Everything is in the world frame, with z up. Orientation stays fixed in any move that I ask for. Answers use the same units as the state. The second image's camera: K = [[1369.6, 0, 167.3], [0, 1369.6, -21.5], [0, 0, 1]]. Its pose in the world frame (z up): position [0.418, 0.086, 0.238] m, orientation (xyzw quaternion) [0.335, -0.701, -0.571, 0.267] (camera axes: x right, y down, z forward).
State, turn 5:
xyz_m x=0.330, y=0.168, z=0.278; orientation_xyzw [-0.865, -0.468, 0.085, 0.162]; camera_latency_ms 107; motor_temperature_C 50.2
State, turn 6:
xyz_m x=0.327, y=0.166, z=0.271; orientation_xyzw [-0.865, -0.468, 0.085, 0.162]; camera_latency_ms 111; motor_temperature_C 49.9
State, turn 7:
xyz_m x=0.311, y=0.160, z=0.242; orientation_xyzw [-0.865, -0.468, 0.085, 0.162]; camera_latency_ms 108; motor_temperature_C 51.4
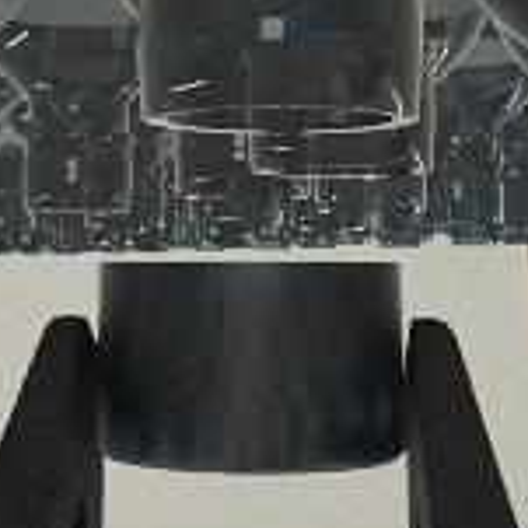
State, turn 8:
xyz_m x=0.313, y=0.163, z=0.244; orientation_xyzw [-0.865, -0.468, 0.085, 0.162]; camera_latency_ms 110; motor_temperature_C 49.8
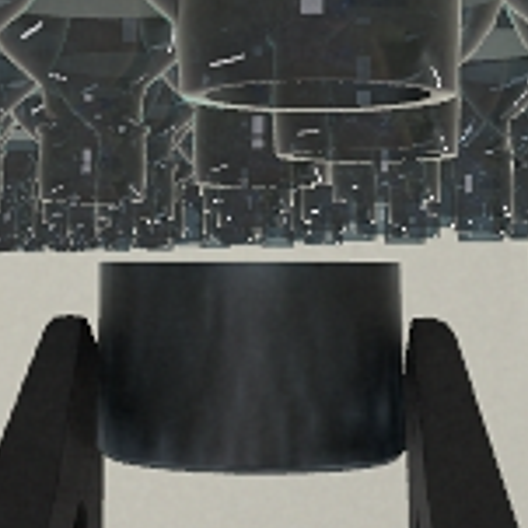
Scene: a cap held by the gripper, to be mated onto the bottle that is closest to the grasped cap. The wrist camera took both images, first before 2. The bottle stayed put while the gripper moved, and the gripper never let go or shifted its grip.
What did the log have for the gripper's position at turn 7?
x=0.311, y=0.160, z=0.242
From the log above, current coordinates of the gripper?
x=0.313, y=0.163, z=0.244
